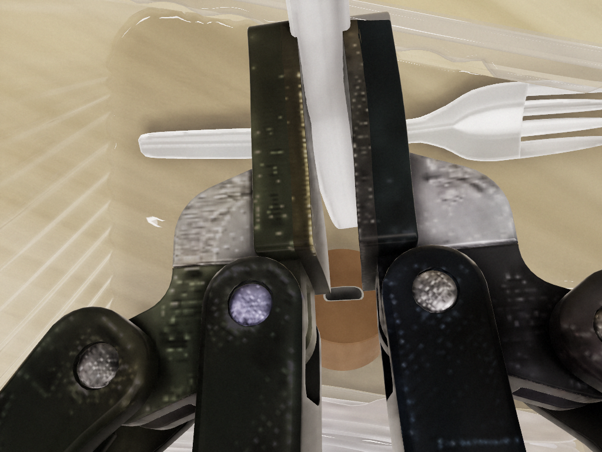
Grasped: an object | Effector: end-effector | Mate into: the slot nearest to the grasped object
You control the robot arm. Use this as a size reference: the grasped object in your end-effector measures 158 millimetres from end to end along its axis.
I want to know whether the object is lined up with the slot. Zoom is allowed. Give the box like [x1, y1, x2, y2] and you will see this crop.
[230, 70, 490, 330]
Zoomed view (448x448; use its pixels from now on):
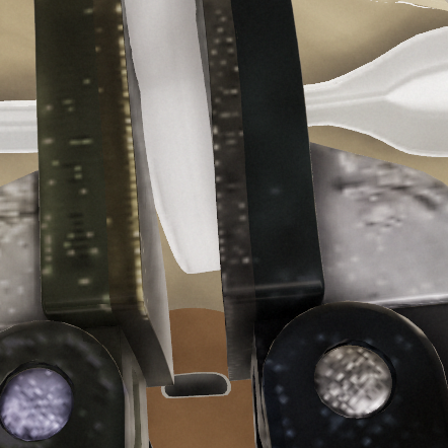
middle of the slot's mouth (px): [195, 384]
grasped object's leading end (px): [208, 268]
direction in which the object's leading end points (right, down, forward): [0.17, 0.42, 0.89]
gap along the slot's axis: 36.2 mm
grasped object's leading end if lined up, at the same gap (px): [206, 270]
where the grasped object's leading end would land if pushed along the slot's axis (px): [198, 382]
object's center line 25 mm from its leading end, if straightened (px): [219, 157]

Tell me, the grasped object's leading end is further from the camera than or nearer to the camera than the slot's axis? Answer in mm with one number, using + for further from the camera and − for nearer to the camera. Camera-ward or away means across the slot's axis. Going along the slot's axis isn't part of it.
+0.5

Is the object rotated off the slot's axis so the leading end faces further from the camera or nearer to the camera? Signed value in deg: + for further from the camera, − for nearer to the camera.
+11

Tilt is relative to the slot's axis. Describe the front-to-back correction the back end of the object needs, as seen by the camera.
Leaning away from the camera

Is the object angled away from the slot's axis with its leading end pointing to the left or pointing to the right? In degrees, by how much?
7 degrees right

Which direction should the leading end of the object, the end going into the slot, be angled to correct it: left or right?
left

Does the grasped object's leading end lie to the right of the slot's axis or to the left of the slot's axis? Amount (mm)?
0.4 mm right

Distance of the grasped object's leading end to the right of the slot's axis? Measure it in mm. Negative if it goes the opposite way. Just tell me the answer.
+0.4
